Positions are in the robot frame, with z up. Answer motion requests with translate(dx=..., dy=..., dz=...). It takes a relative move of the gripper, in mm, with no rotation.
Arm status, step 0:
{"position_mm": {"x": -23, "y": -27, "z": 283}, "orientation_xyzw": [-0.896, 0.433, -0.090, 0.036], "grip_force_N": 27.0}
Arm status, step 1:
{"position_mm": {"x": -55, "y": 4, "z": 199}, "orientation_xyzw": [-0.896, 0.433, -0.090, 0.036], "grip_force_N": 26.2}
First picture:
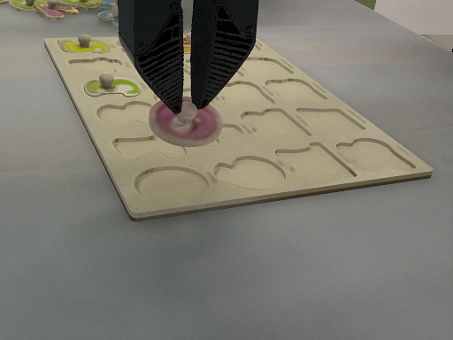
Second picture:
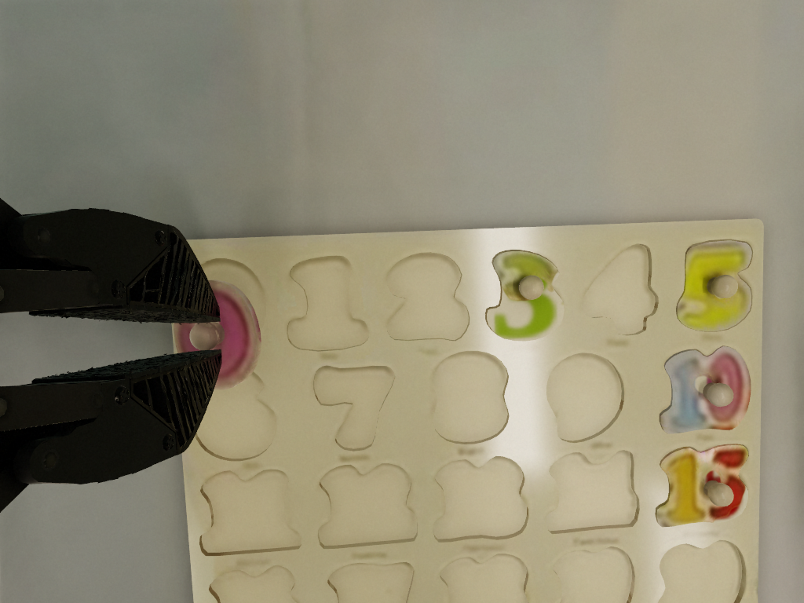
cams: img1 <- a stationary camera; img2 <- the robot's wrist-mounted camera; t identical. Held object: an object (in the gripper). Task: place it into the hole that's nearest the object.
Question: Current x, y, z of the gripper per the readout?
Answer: {"x": -55, "y": 4, "z": 199}

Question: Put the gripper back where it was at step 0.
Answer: translate(dx=32, dy=-31, dz=84)

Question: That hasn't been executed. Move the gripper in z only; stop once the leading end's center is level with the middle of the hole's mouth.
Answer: translate(dx=0, dy=0, dz=-36)
